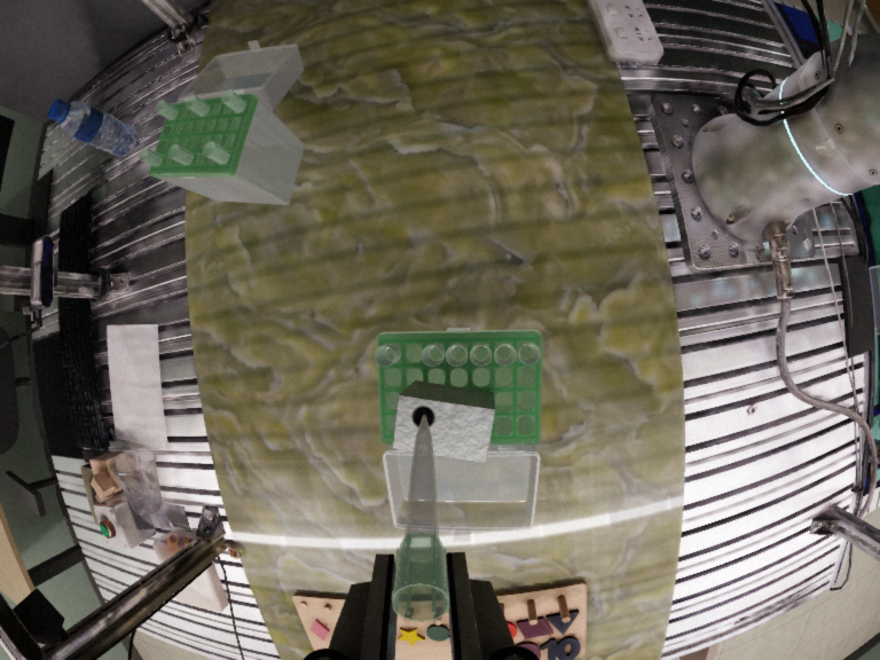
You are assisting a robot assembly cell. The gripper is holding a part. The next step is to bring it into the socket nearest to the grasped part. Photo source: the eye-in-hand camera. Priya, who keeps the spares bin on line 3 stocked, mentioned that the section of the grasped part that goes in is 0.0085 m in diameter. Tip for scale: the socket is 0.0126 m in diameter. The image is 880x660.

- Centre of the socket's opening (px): (423, 417)
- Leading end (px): (424, 415)
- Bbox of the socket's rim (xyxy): [413, 407, 433, 427]
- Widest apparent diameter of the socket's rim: 21 px
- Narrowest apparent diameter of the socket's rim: 20 px
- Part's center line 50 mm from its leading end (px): (423, 449)
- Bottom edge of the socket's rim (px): (423, 427)
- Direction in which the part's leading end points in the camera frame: [-0.03, -0.11, 0.99]
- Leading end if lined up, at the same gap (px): (422, 418)
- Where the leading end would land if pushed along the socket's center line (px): (424, 414)
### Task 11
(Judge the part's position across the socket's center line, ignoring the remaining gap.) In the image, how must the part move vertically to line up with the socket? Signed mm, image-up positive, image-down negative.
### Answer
-1 mm
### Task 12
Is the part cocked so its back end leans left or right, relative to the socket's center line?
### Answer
Right
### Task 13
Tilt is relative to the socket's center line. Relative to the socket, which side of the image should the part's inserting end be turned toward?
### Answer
Right
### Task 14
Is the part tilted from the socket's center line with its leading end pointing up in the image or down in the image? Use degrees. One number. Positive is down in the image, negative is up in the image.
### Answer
-5
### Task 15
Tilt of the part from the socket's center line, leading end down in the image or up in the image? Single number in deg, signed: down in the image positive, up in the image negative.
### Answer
-5
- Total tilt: 10°
